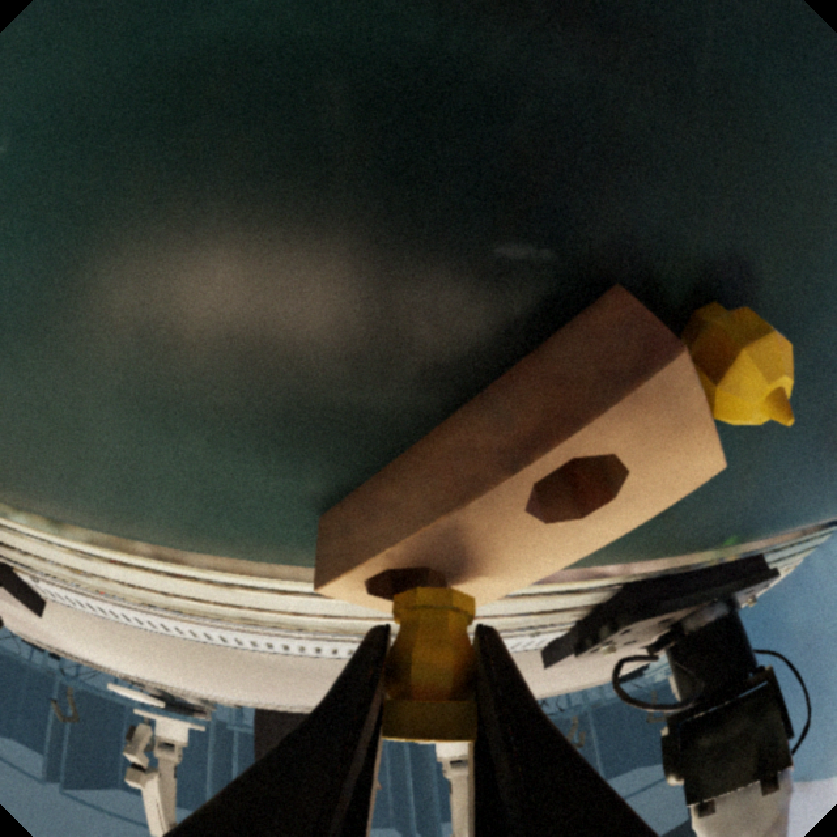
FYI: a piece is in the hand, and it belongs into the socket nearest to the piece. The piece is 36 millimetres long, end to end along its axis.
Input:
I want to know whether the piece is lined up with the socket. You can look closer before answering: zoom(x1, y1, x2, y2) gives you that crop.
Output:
zoom(270, 487, 620, 837)
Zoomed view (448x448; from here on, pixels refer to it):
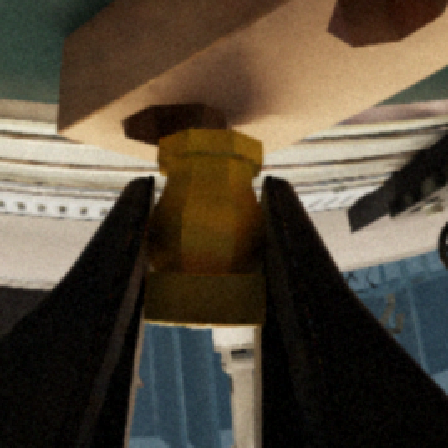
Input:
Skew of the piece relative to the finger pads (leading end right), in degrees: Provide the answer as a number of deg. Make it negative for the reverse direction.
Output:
0
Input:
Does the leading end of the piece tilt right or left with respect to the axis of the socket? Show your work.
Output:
Leading end at (210,147)
30 mm back along its center line: (204,295)
If it were straight, that would be at (226,294)
The difference has a component of 22.0 px left
At about 5.75 px/mm, that's 22.0 / 5.75 = 3.8 mm
Its rear end leans asin(3.8 / 30) = 7° that way, so its leading end points right
Answer: Right
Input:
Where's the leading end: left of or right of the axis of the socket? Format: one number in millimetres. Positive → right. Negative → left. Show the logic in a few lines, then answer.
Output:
Leading end at (210,147), socket at (175,126)
Gap along the axis ≈ 6.8 mm
Pushed straight in, it lands at (207,117)
Its miss has a component of 32.0 px right
Scale that way ≈ 4.82 px/mm
Offset = 32.0 / 4.82 = 6.6 mm
Answer: 6.6
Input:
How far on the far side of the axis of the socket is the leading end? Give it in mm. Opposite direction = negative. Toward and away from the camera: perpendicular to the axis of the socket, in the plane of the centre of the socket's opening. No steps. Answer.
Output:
-3.3
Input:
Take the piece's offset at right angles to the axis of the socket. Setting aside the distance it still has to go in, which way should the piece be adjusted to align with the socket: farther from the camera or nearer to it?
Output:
Farther
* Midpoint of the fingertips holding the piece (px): (208,203)
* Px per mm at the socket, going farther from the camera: 1.9
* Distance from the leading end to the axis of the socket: 7.4 mm
